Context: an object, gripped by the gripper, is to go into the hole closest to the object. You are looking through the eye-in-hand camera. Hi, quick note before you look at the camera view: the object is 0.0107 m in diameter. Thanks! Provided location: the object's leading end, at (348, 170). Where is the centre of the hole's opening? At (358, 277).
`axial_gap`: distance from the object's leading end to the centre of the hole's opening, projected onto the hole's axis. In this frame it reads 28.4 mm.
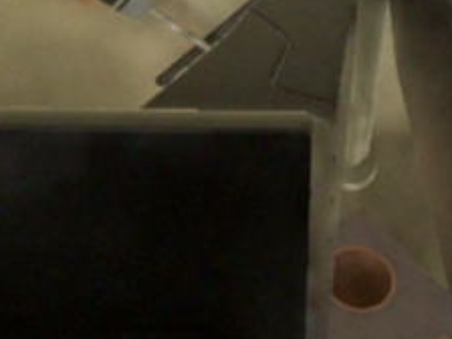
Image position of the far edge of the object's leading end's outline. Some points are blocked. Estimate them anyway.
(351, 147)

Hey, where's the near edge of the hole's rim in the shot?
(355, 307)

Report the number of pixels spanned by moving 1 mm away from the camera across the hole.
4.1

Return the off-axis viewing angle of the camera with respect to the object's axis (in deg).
30°

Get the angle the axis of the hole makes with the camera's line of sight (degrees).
38°

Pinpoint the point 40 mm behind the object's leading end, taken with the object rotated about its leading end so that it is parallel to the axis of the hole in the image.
(367, 1)

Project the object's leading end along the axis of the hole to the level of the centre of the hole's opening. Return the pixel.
(338, 267)

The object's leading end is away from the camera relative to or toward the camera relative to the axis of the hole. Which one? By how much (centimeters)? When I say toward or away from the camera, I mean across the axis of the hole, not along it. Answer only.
Away, 0.15 cm

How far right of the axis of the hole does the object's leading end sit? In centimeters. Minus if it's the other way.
-0.46

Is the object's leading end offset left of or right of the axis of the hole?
Left

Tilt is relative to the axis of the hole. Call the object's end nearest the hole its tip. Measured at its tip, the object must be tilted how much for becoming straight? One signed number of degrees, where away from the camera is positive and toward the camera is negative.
-16°

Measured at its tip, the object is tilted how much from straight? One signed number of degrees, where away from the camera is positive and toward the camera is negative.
+16°

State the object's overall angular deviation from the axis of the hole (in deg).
16°
